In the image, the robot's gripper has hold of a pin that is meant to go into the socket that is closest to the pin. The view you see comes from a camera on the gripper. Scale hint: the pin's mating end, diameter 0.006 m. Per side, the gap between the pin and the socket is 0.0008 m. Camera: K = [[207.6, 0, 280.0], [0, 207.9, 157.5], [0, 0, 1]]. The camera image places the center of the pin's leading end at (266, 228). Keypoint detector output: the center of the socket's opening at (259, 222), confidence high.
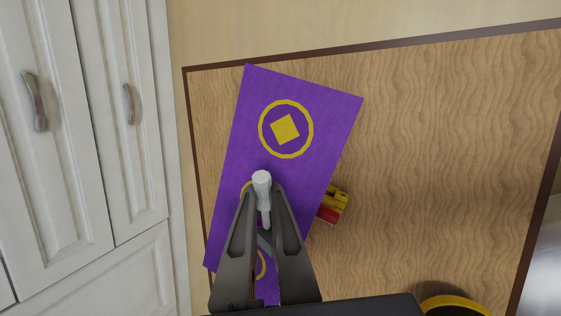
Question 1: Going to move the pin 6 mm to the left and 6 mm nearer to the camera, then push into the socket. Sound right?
Not yet. That move goes the wrong way. Swing the pin's back end 12° nearer to the camera, pivoting on its leading end. Shift the pin 6 mm to the left and 6 mm further from the camera. Then slide it straight in.
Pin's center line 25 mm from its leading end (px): (265, 210)
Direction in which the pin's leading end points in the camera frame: [0.02, 0.76, 0.65]
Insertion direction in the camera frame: [-0.03, 0.62, 0.79]
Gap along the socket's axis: 1 mm
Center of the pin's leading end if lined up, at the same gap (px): (259, 222)
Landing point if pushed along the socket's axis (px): (266, 228)
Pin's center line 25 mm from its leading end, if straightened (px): (266, 216)
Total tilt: 12°
